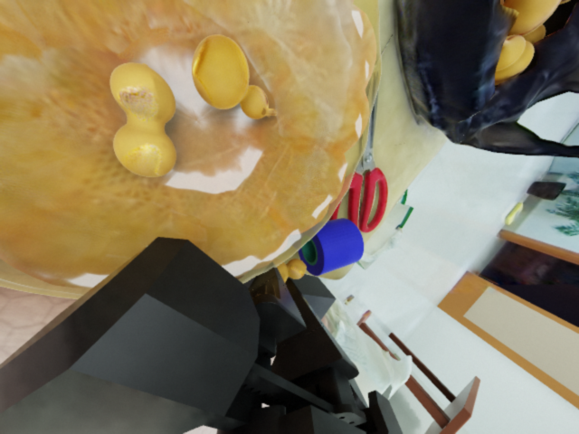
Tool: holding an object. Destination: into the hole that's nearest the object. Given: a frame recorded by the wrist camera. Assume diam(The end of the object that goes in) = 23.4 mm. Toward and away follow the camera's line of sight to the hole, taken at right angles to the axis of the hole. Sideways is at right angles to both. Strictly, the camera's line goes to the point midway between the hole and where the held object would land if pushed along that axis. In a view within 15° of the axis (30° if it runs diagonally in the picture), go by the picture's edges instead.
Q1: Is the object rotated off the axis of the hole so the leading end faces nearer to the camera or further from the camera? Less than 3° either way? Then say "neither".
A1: Nearer
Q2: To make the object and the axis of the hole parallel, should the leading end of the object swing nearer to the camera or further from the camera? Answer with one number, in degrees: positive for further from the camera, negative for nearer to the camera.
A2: 15
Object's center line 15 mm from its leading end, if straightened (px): (292, 271)
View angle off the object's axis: 78°
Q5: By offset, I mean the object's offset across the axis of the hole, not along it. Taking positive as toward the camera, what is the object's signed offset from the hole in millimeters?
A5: +4.5 mm
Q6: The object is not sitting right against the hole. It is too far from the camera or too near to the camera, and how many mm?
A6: Too near to the camera, by 4.5 mm.
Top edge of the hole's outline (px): (305, 238)
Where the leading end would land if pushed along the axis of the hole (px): (315, 263)
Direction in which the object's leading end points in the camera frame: [0.98, -0.14, 0.15]
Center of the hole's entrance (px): (308, 250)
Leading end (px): (306, 266)
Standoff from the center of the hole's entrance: 10.2 mm
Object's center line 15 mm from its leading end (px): (291, 269)
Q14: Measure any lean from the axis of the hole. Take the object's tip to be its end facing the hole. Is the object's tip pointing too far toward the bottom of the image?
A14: Yes
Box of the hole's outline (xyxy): [302, 238, 315, 262]
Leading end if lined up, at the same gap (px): (300, 252)
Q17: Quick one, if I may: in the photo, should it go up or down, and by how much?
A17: Up, 14.4 mm
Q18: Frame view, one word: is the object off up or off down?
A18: down
